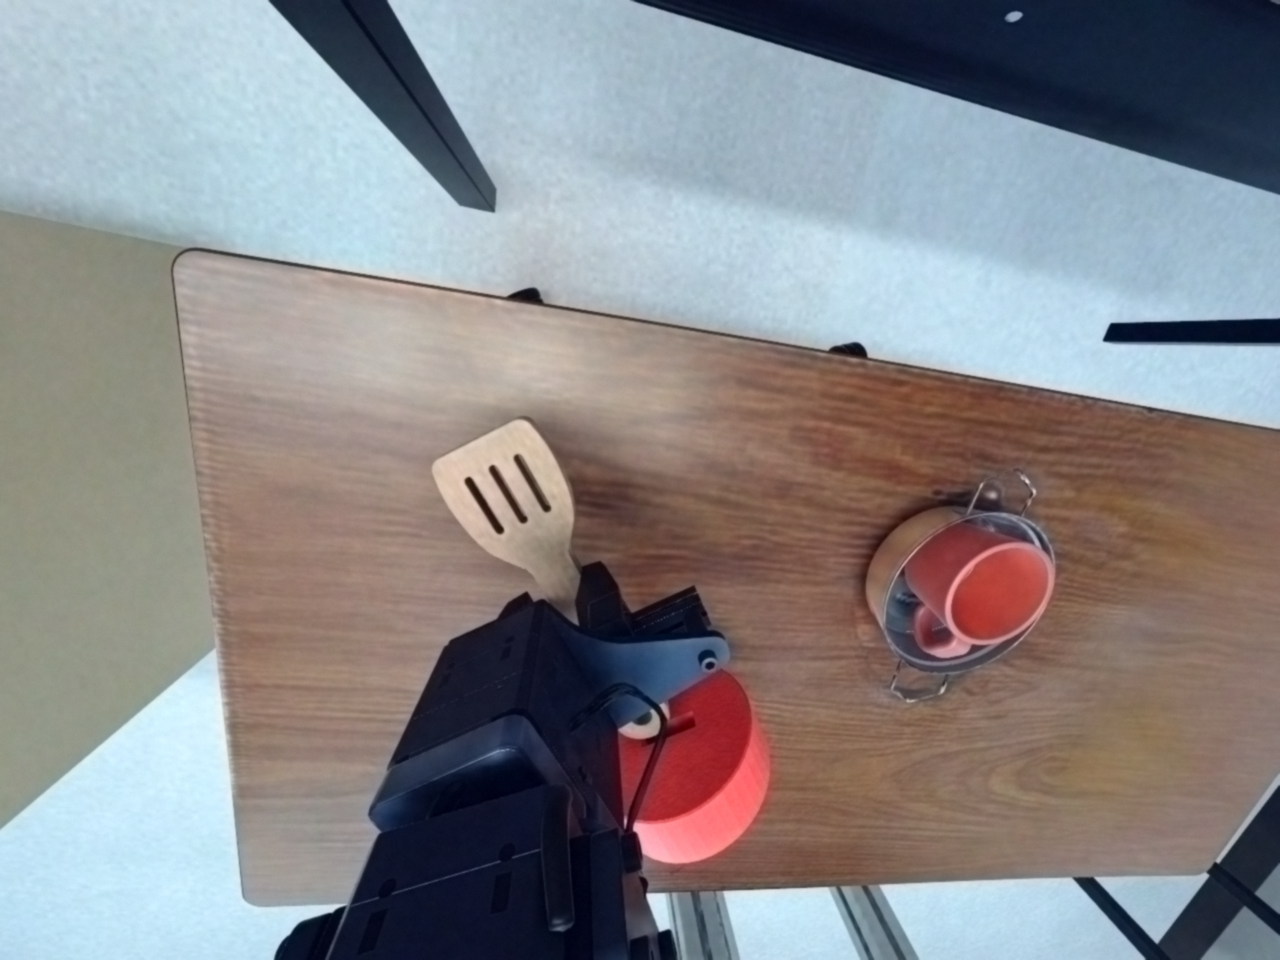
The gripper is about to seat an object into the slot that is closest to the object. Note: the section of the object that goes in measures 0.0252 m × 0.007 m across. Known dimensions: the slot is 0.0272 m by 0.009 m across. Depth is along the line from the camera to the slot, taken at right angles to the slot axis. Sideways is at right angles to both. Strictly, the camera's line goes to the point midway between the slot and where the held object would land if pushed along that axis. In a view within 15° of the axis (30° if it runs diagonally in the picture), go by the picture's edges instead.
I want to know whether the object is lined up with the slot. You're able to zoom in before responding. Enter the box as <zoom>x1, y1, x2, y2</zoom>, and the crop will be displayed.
<zoom>590, 660, 740, 810</zoom>
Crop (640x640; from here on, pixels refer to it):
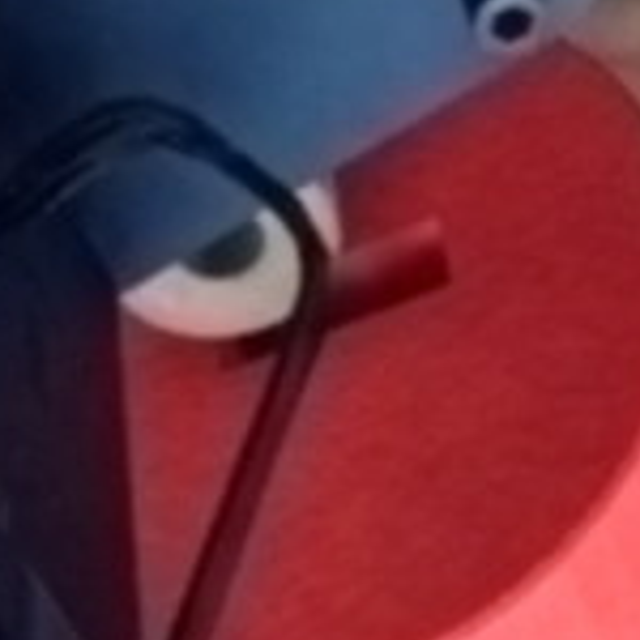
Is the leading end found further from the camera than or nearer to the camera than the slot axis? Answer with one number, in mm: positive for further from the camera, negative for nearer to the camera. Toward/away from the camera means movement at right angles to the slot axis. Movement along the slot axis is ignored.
0
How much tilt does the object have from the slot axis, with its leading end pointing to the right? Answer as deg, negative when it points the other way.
+1
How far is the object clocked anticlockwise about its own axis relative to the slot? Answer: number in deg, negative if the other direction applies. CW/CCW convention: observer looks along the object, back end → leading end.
0
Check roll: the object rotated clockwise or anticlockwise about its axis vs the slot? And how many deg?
0°
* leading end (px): [267, 300]
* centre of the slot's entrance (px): [330, 294]
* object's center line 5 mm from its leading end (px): [248, 268]
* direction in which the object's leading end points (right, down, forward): [0.41, 0.85, 0.32]
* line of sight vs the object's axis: 45°
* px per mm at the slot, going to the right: 9.4
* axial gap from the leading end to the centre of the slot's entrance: 5 mm
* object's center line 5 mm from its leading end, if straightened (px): [249, 268]
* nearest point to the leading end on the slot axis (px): [313, 264]
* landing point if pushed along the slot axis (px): [283, 329]
